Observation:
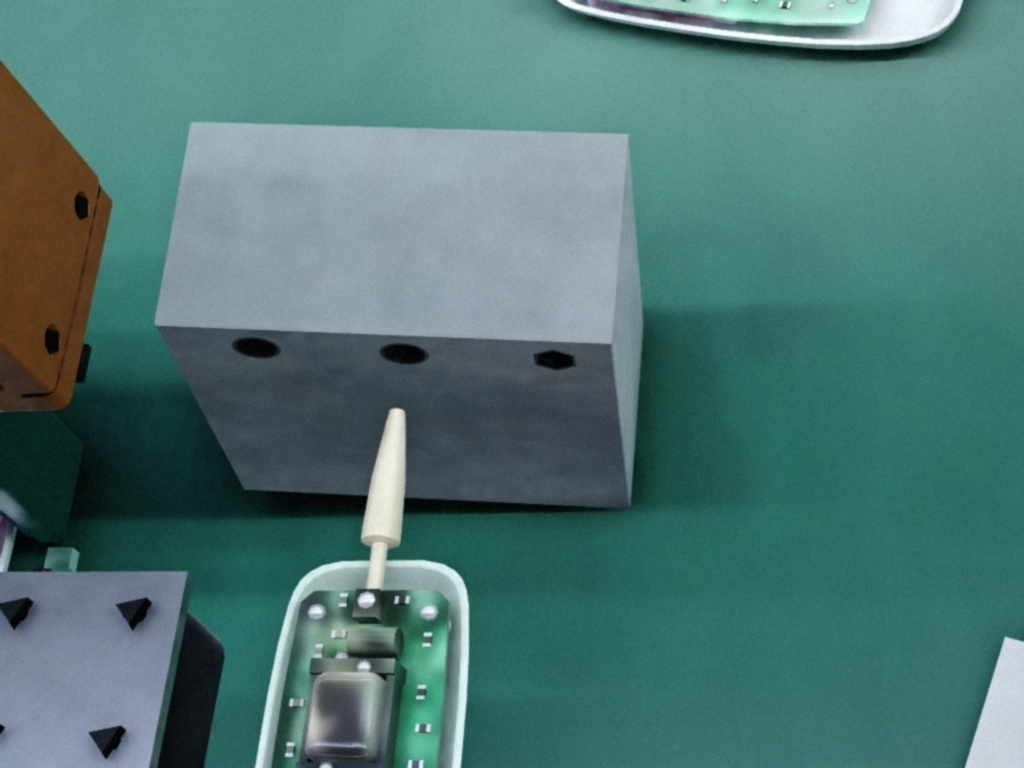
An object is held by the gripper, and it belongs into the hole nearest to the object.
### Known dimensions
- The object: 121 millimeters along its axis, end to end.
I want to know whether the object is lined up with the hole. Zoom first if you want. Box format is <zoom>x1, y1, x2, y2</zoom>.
<zoom>260, 310, 520, 570</zoom>
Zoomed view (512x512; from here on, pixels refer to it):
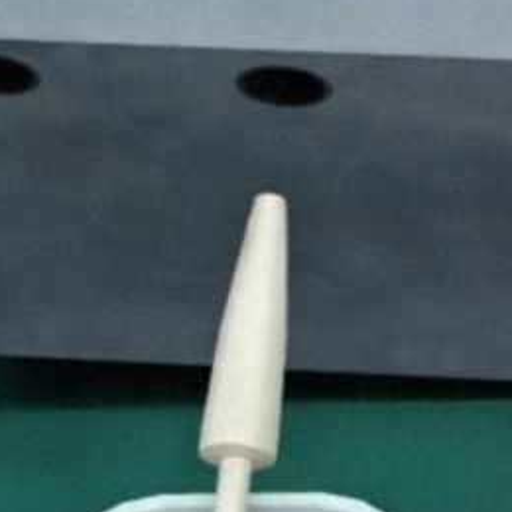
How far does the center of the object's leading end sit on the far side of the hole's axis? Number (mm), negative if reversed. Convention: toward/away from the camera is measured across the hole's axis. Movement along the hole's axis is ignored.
2.0
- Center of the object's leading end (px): [270, 200]
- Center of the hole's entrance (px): [283, 86]
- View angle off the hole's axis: 65 degrees
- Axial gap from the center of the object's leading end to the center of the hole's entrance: 10.3 mm
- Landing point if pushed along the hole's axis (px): [283, 96]
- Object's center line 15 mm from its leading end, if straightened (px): [251, 355]
